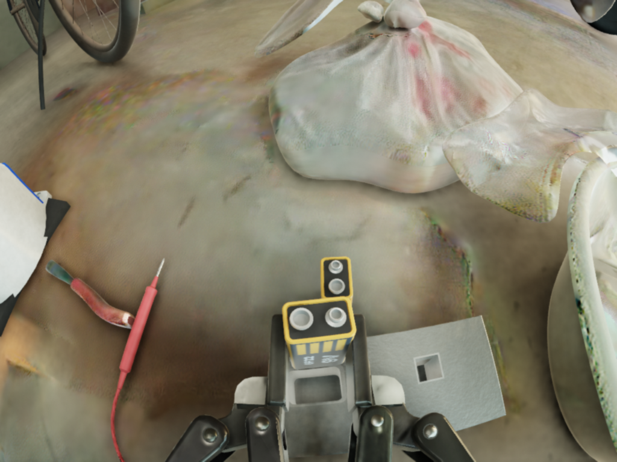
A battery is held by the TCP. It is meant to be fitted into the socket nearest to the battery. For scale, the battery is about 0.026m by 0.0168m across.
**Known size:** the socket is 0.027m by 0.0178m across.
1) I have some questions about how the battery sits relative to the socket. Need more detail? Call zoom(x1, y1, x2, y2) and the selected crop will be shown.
zoom(220, 300, 370, 450)
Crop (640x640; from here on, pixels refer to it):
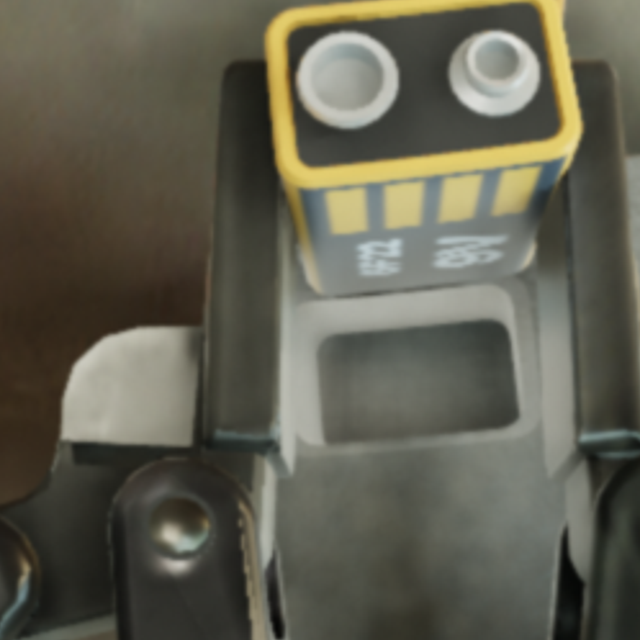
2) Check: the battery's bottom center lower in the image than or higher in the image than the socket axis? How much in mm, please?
higher, 17 mm
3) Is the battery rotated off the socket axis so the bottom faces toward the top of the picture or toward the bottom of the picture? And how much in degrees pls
down, 2°
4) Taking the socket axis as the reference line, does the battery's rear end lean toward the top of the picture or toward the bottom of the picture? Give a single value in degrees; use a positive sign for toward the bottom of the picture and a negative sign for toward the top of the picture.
-2
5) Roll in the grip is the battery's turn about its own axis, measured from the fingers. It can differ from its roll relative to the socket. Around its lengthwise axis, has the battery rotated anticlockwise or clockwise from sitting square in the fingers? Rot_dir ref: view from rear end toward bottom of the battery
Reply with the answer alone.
anticlockwise
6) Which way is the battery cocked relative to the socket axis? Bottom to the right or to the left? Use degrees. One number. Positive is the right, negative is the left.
-4
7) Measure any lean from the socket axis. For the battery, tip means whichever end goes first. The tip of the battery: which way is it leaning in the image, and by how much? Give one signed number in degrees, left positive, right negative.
4°
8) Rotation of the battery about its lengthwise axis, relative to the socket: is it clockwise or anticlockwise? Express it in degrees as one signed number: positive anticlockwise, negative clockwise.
2
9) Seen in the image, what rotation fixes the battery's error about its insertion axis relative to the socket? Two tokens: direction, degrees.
clockwise 2
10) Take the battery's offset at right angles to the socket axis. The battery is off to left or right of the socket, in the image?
Right
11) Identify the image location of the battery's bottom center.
(413, 218)
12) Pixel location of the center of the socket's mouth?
(403, 365)
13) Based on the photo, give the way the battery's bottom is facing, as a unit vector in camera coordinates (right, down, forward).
[0.01, 0.61, 0.79]
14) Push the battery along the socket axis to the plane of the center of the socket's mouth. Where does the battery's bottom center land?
(417, 232)
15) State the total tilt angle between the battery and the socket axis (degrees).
5°
